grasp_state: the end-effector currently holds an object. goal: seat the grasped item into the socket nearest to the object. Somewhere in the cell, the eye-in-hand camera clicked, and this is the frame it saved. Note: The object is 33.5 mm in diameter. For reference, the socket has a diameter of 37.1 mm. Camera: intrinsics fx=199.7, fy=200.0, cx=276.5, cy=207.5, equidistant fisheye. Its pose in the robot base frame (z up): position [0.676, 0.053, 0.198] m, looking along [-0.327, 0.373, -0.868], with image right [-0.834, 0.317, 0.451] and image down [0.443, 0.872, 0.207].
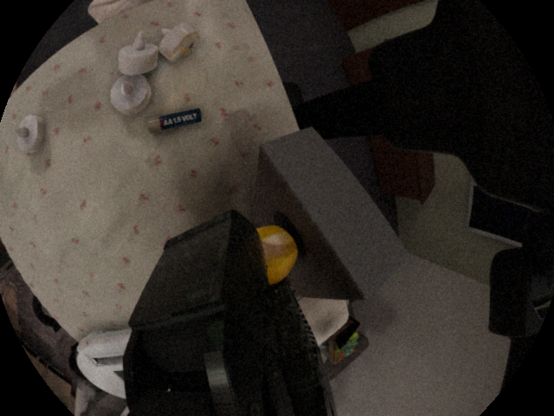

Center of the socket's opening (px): [288, 235]
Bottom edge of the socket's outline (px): [303, 259]
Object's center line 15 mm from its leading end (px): [269, 252]
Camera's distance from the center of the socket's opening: 13.3 cm
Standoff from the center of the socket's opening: 4.0 mm
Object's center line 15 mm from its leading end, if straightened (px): [268, 250]
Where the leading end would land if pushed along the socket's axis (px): [294, 235]
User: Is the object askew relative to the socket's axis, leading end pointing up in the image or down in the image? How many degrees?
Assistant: Up, 6°
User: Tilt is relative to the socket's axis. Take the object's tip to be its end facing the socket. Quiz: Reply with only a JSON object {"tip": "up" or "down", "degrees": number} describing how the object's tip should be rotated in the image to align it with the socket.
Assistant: {"tip": "down", "degrees": 6}
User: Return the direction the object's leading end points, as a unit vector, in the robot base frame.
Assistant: [-1.00, -0.09, -0.04]
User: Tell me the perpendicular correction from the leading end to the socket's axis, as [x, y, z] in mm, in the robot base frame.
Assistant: [0.0, 4.2, -9.2]
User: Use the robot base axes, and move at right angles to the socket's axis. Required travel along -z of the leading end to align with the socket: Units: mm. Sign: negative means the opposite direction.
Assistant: +9.2
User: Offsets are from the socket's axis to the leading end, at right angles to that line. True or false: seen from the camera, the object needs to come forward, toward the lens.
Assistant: False
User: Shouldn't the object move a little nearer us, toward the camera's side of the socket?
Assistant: No
